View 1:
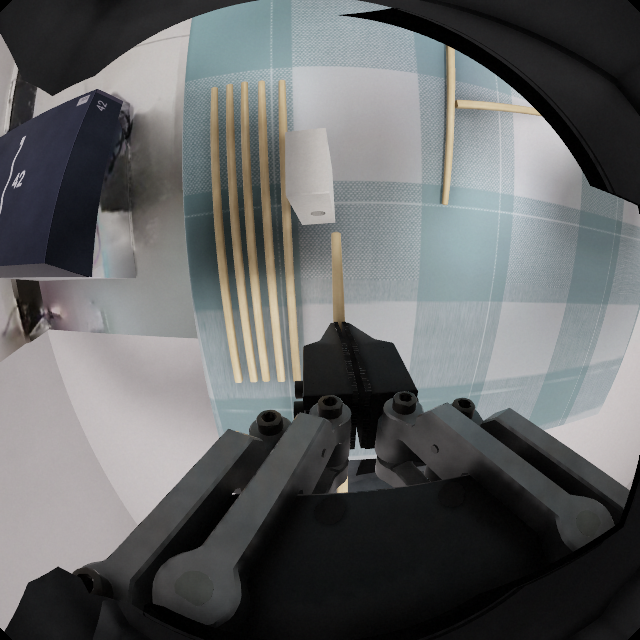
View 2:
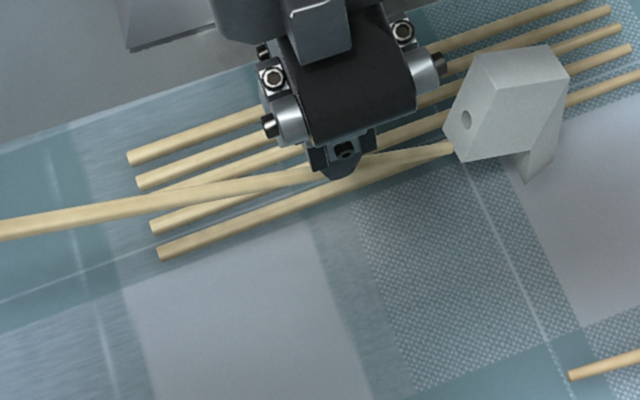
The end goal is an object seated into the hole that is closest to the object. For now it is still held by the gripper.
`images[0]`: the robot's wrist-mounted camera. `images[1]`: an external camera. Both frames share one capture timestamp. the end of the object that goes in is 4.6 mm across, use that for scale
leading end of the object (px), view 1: (335, 232)
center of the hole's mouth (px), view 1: (318, 213)
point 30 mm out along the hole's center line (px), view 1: (321, 283)
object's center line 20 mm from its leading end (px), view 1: (337, 278)
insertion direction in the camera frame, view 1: [-0.04, -1.00, -0.01]
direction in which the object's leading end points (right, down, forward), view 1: [-0.03, -1.00, -0.04]
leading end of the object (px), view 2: (451, 147)
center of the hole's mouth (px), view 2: (466, 119)
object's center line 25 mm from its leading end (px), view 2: (385, 159)
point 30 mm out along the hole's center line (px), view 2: (388, 133)
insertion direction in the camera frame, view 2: [0.90, -0.17, 0.40]
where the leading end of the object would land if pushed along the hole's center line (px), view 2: (471, 143)
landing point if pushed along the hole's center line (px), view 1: (334, 215)
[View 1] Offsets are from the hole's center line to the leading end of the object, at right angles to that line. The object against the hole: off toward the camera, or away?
away
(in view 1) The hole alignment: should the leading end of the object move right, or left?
left
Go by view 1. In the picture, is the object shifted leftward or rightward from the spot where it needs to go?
It's shifted rightward.
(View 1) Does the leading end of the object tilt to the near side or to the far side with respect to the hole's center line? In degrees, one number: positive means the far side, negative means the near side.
-1
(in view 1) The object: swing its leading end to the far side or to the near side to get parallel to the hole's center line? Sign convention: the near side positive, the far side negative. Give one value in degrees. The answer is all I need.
-1
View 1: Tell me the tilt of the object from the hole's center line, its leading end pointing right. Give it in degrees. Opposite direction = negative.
1
